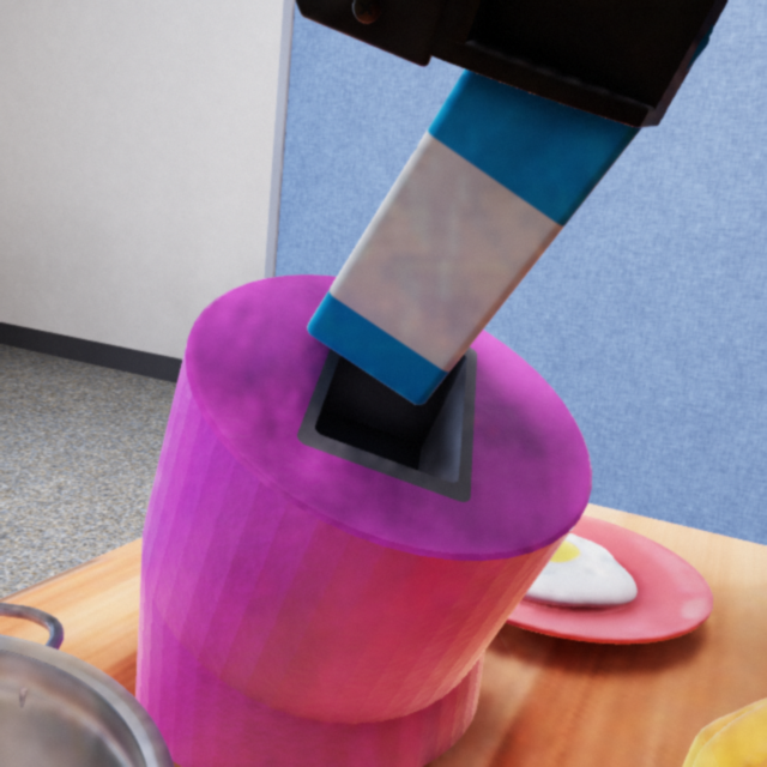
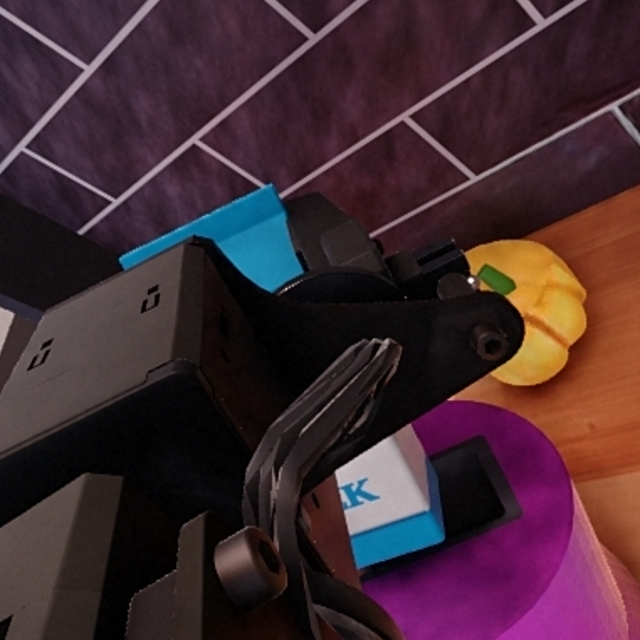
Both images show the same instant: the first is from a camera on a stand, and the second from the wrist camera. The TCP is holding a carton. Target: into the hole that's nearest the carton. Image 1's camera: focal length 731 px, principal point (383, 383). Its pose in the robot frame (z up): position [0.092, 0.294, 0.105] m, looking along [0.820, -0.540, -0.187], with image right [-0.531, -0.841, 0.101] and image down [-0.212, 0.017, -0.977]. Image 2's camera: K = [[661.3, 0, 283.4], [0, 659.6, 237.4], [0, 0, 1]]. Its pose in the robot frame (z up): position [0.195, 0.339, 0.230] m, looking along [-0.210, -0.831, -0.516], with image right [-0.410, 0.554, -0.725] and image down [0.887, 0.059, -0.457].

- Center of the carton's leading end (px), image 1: (388, 324)
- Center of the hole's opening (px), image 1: (400, 388)
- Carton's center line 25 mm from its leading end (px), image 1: (455, 228)
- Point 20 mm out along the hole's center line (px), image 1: (438, 304)
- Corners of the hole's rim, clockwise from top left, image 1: (355, 312), (467, 355), (458, 485), (313, 431)
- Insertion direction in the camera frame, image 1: [-0.34, 0.77, 0.55]
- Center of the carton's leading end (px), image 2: (364, 533)
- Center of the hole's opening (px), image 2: (412, 509)
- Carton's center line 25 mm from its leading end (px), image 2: (322, 456)
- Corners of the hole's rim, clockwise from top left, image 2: (332, 504), (472, 443), (507, 514), (345, 581)
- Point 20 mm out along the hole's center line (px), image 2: (383, 458)
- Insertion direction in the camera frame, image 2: [0.45, 0.82, 0.36]
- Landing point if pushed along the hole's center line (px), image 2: (372, 545)
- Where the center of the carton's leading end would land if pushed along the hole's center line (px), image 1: (380, 344)

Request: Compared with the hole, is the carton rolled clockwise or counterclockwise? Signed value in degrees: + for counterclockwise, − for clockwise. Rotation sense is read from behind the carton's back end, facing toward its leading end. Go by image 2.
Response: -7.3

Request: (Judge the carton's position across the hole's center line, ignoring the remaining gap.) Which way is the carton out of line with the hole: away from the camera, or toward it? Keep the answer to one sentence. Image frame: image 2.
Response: It is out of line toward the camera.

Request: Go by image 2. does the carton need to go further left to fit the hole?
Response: no

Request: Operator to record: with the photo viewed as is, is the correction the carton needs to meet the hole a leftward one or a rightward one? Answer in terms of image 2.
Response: Rightward

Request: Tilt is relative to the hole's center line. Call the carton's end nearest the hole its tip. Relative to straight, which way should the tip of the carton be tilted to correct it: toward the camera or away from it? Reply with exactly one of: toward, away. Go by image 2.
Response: away

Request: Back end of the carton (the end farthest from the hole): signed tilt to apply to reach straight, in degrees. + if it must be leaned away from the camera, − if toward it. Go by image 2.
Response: -10.5°

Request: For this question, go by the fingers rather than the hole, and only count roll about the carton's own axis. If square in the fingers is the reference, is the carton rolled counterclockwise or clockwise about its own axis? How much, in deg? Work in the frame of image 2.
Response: Clockwise, 8.5°

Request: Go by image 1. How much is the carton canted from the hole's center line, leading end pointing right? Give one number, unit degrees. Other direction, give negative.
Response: -10.7

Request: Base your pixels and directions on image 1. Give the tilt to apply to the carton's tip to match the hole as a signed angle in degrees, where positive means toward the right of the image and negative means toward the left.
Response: +10.7°
